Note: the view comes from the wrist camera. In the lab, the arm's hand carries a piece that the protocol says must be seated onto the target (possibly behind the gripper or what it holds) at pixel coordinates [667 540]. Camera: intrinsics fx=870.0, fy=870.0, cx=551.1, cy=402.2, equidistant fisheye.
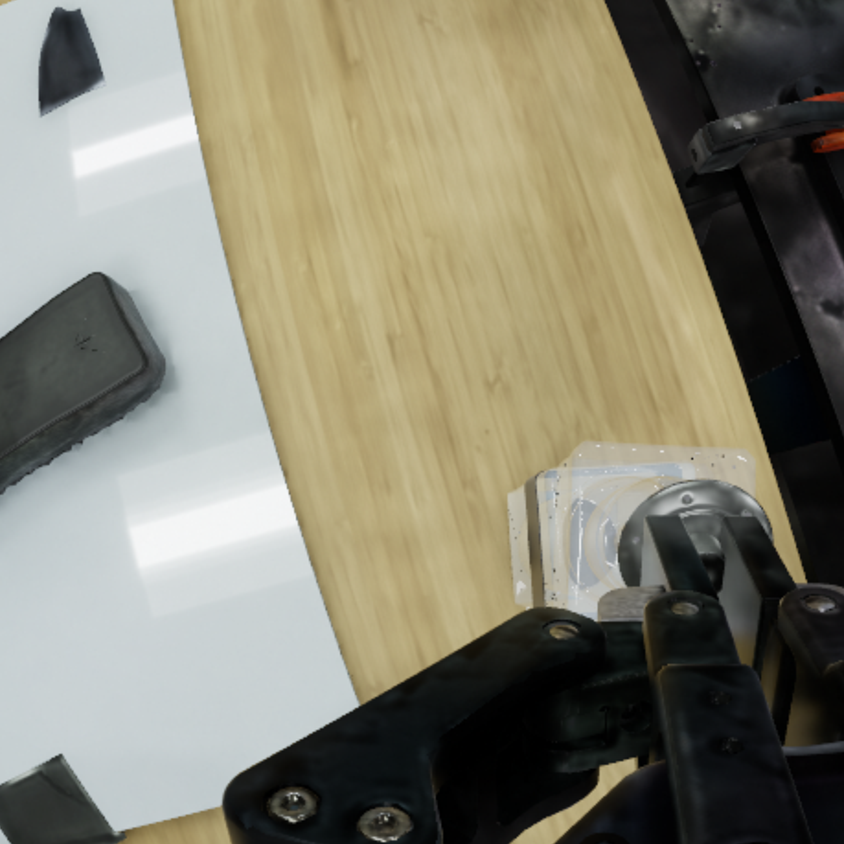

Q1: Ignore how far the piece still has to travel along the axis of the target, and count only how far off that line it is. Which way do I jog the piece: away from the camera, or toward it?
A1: away

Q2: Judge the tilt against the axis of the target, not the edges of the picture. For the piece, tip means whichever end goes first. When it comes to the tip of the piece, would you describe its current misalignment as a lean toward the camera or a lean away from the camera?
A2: Away

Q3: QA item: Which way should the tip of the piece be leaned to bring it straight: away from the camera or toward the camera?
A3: The tip should be leaned 8° toward the camera.

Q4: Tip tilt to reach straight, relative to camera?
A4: 8° toward the camera.

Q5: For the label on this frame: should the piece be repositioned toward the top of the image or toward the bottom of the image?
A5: Top

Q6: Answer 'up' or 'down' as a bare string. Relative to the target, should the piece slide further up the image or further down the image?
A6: up

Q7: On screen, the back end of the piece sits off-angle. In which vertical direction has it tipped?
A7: Down

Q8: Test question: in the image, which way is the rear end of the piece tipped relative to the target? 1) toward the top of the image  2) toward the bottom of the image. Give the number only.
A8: 2
